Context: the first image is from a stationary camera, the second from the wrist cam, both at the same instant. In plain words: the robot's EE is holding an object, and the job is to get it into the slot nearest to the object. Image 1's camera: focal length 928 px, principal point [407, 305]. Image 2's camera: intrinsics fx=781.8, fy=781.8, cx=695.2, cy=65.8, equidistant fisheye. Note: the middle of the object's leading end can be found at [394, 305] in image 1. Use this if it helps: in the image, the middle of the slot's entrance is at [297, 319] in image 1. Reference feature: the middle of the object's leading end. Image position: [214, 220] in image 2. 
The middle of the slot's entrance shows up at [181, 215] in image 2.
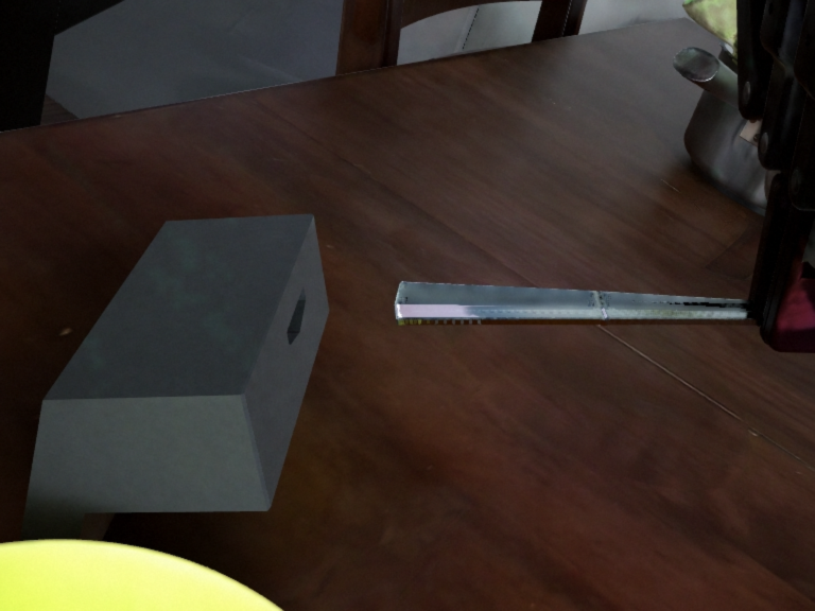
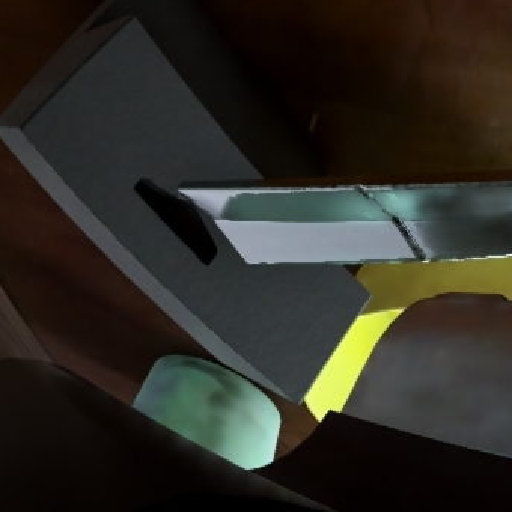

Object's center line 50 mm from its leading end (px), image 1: [600, 307]
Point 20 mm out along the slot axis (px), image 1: [378, 316]
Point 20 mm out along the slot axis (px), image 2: [222, 226]
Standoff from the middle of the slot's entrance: 24 mm
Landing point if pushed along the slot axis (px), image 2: [166, 208]
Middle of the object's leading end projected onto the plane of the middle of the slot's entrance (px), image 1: [299, 308]
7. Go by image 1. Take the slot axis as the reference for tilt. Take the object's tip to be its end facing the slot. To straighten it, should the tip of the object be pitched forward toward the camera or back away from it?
The tip should be pitched back away from the camera.
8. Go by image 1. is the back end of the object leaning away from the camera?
yes
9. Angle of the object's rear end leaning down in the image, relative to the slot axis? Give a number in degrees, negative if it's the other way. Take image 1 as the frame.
3
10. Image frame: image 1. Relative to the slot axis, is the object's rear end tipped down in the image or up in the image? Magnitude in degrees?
Down, 3°
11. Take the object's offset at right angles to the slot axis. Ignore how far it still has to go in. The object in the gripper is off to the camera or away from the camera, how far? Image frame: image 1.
Away from the camera, 2 mm.
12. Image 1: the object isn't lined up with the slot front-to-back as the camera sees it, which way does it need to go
forward, toward the camera
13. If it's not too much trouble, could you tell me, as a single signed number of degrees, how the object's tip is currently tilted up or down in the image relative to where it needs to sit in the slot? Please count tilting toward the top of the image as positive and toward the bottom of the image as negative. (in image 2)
-6°
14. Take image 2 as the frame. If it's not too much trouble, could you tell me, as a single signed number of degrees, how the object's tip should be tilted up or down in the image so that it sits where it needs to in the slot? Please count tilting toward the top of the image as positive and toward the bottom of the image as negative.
+6°
